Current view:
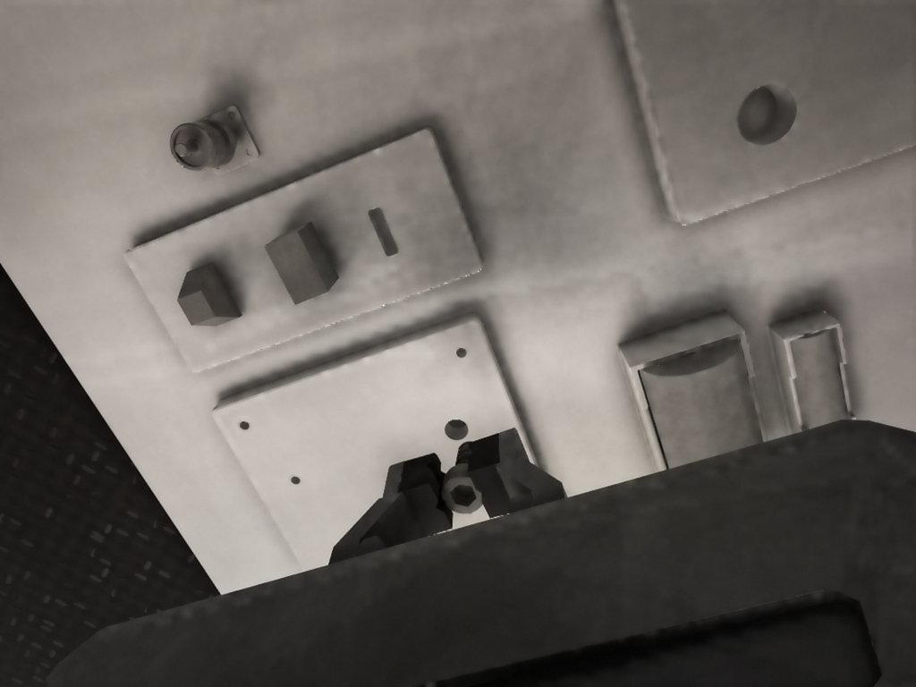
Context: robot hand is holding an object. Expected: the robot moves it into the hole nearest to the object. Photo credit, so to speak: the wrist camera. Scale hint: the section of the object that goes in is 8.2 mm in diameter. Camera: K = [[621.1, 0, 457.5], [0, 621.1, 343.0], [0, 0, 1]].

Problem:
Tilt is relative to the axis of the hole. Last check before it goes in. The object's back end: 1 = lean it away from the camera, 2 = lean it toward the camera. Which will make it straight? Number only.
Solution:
1

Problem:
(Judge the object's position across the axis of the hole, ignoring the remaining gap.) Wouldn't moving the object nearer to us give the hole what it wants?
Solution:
No

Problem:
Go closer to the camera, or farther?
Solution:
Farther.

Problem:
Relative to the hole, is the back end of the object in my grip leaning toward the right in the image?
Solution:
No

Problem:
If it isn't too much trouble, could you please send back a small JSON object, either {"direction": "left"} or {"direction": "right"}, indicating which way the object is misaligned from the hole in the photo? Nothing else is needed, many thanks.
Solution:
{"direction": "right"}

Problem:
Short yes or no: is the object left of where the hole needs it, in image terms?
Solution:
No

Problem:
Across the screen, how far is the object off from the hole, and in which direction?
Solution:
5.5 mm to the right
